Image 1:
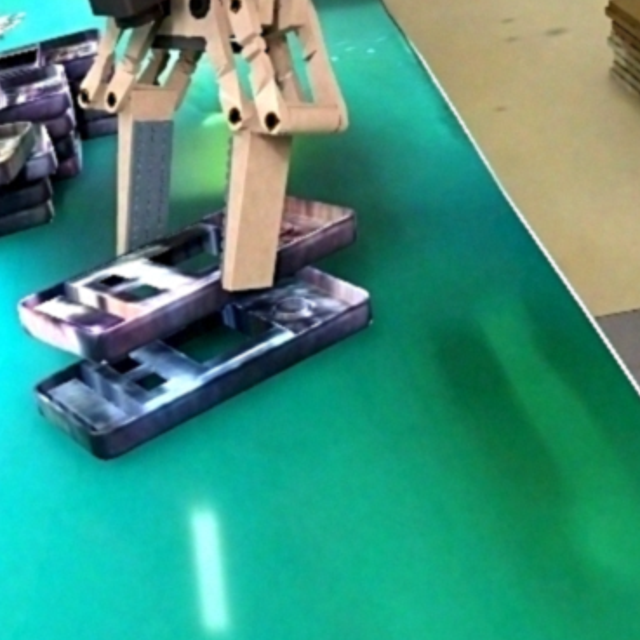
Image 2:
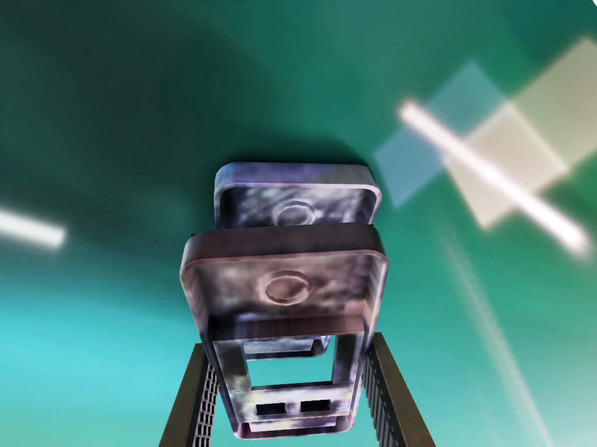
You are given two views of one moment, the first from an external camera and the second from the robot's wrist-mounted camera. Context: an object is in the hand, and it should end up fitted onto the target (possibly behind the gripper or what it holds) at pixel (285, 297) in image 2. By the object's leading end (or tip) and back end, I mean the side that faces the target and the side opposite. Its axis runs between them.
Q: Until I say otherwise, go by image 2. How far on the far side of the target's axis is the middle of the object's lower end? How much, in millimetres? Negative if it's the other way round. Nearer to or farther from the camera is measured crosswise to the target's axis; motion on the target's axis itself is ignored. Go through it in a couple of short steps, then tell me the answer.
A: Image 2: leading end at [289, 344], target at [285, 297]
Image 1: leading end at [192, 285], target at [199, 340]
Let g be the gap along the axis, d the offset away from image 2's camera, and s the offset to the right in image 2
s ≈ -0.2 mm
In image 2 it looks 18.4 mm out along the axis: 0.85 g + 0.53 d = 18.4
In image 1 it looks 21.3 mm out along the axis: 0.88 g - 0.28 d - 0.39 s = 21.3
Solving: g = 23.3 mm, d = -2.6 mm
So: -2.6
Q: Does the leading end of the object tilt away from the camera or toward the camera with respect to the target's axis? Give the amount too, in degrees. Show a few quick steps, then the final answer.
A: If it were straight, the object would be seen about 65° from end-on
It's seen about 60° from end-on
Its back end leans 65 - 60 = 5° toward the camera, so its leading end points away from the camera
So: Away, 5 degrees
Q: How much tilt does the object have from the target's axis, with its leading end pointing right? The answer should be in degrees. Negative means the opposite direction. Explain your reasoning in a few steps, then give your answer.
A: Leading end at [289, 344]
10 mm back along its center line: [290, 369]
If it were straight, that would be at [291, 369]
The difference has a component of 1.0 px left
At about 2.69 px/mm, that's 1.0 / 2.69 = 0.4 mm
Its back end leans asin(0.4 / 10) = 2° that way, so its leading end points right
So: 2
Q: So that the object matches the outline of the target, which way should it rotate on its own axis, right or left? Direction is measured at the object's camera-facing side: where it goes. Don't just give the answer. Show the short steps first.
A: Across its leading end, its midline runs from [218, 349] to [359, 339]
Matched to the target, that would run from [217, 344] to [358, 344]
So it's rolled about 7° left
So: Right
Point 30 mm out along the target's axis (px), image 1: [184, 273]
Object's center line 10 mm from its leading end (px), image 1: [188, 261]
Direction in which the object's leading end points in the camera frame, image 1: [0.22, 0.91, 0.36]
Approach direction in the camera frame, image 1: [0.26, 0.87, 0.42]
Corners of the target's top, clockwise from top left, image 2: [211, 182], [389, 185], [324, 358], [223, 363]
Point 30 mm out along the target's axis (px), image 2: [291, 364]
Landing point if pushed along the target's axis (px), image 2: [284, 293]
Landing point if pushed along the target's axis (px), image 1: [204, 337]
